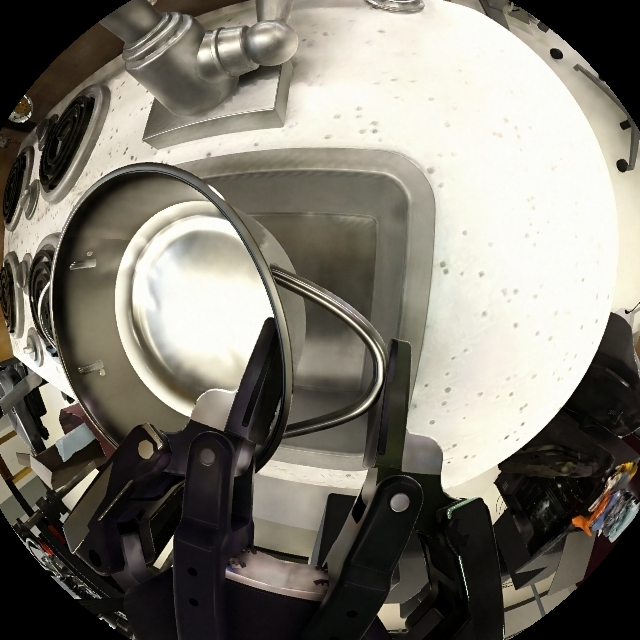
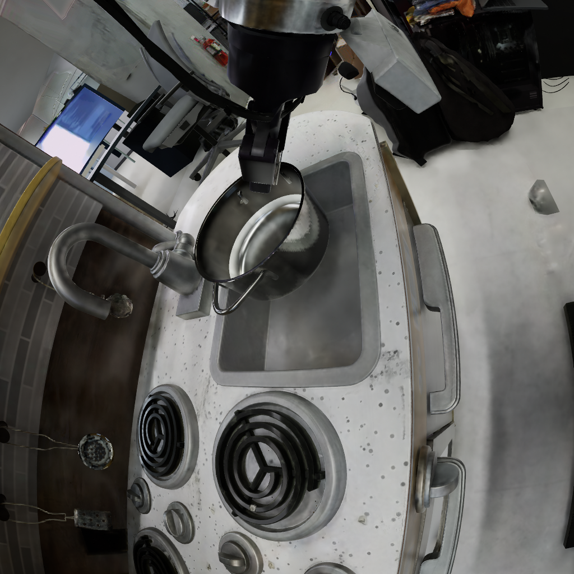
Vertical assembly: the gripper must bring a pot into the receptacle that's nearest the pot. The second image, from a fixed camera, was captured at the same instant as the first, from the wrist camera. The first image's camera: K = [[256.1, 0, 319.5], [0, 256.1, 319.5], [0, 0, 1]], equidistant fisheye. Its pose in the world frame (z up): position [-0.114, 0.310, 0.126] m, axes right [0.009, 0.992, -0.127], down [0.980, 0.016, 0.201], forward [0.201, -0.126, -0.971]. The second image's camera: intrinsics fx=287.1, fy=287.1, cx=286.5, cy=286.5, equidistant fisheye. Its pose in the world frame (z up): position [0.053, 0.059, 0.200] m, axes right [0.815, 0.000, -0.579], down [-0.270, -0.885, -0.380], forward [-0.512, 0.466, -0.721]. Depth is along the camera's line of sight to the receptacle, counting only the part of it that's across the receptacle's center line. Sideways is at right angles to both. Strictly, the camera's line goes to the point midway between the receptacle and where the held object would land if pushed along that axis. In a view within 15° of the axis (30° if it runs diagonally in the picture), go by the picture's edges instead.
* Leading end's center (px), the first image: (203, 314)
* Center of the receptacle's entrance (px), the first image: (194, 314)
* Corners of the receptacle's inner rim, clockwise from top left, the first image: (93, 205), (410, 177), (374, 457), (105, 391)
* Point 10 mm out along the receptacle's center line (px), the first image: (184, 318)
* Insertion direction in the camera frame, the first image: [0.13, -0.20, 0.97]
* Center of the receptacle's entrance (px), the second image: (284, 258)
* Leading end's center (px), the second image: (281, 249)
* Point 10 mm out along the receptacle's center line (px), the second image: (278, 254)
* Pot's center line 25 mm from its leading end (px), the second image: (267, 237)
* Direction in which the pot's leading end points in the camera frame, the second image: [0.56, 0.39, 0.73]
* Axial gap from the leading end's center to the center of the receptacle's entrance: 3.9 mm
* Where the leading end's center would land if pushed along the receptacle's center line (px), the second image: (283, 251)
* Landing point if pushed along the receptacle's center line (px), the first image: (206, 313)
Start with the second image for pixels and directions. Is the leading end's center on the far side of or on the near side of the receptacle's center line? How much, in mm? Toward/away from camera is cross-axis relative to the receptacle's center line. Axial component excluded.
7.4 mm to the far side
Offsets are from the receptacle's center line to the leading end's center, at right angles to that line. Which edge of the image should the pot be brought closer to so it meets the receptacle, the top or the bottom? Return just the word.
bottom
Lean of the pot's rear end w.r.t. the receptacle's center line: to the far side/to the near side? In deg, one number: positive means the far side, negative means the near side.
-0.9
